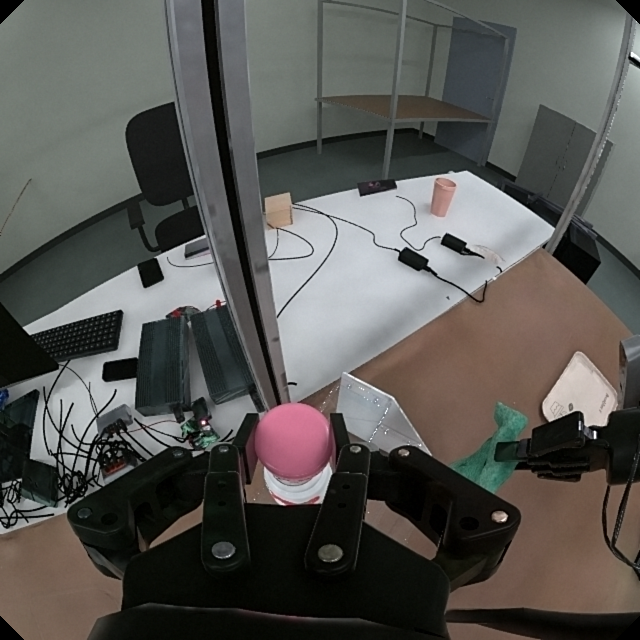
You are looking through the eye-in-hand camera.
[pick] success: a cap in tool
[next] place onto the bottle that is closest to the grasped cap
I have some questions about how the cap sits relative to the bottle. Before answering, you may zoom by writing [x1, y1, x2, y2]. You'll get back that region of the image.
[250, 400, 360, 510]
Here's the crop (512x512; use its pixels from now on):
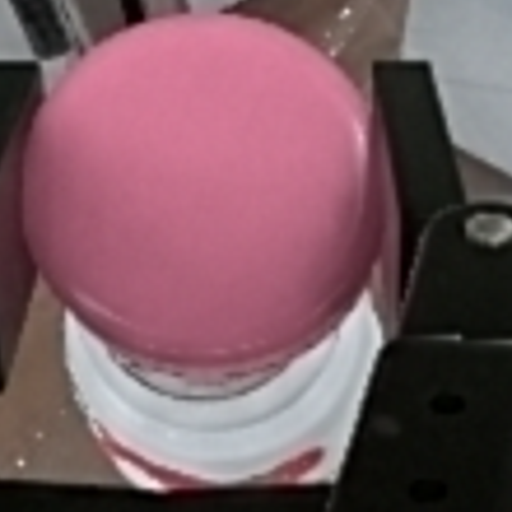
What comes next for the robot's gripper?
Swing the cap's tail end 2 degrees up in the image, pivoting on its lower end. Move the cap 0.0049 m left. Then slide it straight on.
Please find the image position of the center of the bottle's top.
(196, 272)
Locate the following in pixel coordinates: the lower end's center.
(210, 211)
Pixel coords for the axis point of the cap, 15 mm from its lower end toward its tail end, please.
(201, 182)
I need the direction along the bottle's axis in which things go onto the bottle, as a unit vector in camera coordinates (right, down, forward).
[-0.01, 0.62, 0.78]
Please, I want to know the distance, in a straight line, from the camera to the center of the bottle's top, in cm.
20.8 cm
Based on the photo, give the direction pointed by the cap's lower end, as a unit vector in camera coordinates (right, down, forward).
[-0.02, 0.59, 0.81]
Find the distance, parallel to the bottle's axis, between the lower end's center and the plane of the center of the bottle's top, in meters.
Hard to tell when looking along the axis: about 0.0280 to 0.0500 m. A look from the side would help.
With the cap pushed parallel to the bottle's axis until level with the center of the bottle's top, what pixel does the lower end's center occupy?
(230, 284)
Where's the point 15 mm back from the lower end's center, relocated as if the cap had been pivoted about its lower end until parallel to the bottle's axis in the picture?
(200, 176)
